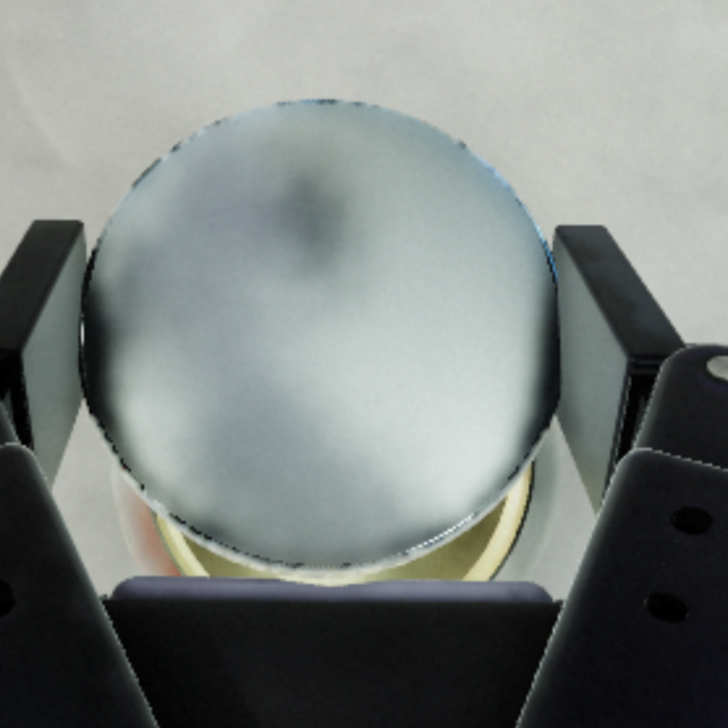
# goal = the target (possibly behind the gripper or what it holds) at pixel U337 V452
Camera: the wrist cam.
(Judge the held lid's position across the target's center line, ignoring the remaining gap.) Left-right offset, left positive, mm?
2.6 mm
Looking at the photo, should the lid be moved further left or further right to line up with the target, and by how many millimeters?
Further right, 2.6 mm
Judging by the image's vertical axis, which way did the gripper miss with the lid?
Up
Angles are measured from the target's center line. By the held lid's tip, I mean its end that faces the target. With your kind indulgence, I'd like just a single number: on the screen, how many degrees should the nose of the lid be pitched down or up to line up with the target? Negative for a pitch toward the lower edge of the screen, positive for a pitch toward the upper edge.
+7.5°
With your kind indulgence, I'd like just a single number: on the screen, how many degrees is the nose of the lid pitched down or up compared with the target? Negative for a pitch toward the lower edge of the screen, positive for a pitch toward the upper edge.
-7.5°
